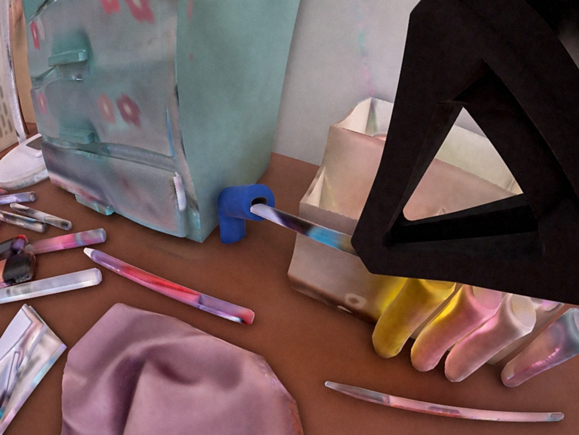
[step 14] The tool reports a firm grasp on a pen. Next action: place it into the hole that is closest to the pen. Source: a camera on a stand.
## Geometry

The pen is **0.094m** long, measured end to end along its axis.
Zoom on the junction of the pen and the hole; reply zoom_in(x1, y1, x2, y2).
zoom_in(210, 170, 310, 270)
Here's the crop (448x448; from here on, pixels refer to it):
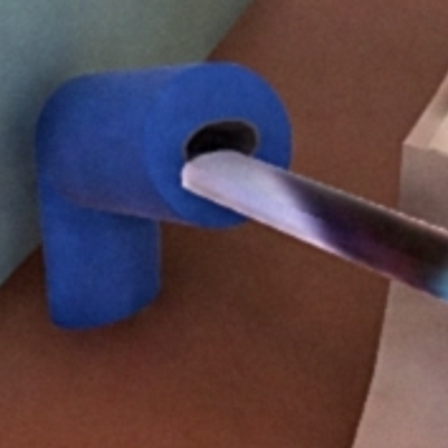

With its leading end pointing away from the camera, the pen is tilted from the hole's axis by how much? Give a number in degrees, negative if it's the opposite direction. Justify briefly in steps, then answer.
Leading end at [202, 166]
30 mm back along its center line: [377, 232]
If it were straight, that would be at [341, 177]
The difference has a component of 45.1 px further from the camera
At about 8.26 px/mm, that's 45.1 / 8.26 = 5.5 mm
Its rear end leans asin(5.5 / 30) = 11° that way, so its leading end points nearer to the camera
So: -11

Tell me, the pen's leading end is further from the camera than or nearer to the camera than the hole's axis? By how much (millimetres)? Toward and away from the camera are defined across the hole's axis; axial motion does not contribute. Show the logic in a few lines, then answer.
Leading end at [202, 166], hole at [221, 145]
Gap along the axis ≈ 1.4 mm
Pushed straight in, it lands at [197, 166]
Its miss has a component of 22.9 px nearer to the camera
Scale that way ≈ 7.34 px/mm
Offset = 22.9 / 7.34 = 3.1 mm
So: nearer, 3.1 mm

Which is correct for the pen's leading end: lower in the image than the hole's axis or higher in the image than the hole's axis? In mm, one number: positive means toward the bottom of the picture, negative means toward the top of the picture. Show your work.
Leading end at [202, 166], hole at [221, 145]
Gap along the axis ≈ 1.4 mm
Pushed straight in, it lands at [197, 166]
Its miss has a component of 22.2 px toward the bottom of the picture
Scale that way ≈ 8.27 px/mm
Offset = 22.2 / 8.27 = 2.7 mm
So: 2.7

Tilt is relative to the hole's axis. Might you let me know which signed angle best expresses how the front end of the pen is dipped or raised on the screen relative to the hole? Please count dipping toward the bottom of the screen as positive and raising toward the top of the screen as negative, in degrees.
-10°
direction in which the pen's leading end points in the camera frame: [-0.68, -0.25, 0.69]
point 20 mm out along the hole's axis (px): [308, 149]
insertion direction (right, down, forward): [-0.56, -0.07, 0.83]
